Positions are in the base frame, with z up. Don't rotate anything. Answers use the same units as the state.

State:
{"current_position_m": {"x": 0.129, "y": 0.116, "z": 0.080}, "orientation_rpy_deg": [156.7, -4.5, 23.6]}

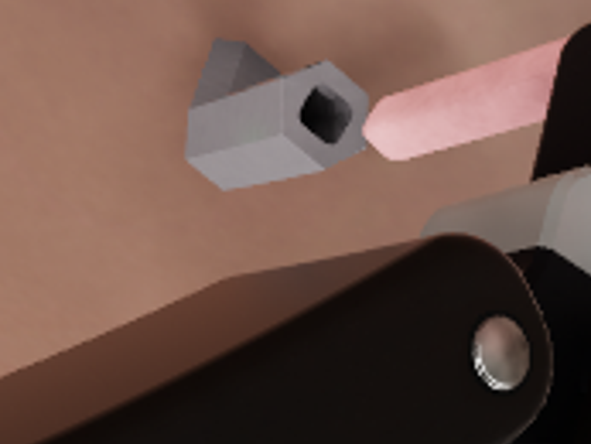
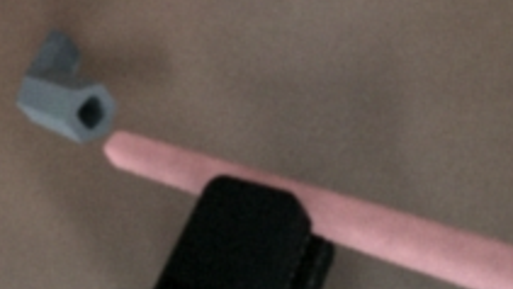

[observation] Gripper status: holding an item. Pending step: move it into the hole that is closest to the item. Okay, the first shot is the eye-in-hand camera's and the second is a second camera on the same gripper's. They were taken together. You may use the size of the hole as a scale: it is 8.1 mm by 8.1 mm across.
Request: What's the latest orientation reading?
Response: [156.7, -4.5, 23.6]
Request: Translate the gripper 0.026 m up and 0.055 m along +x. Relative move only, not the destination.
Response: {"x": 0.055, "y": 0.000, "z": 0.026}
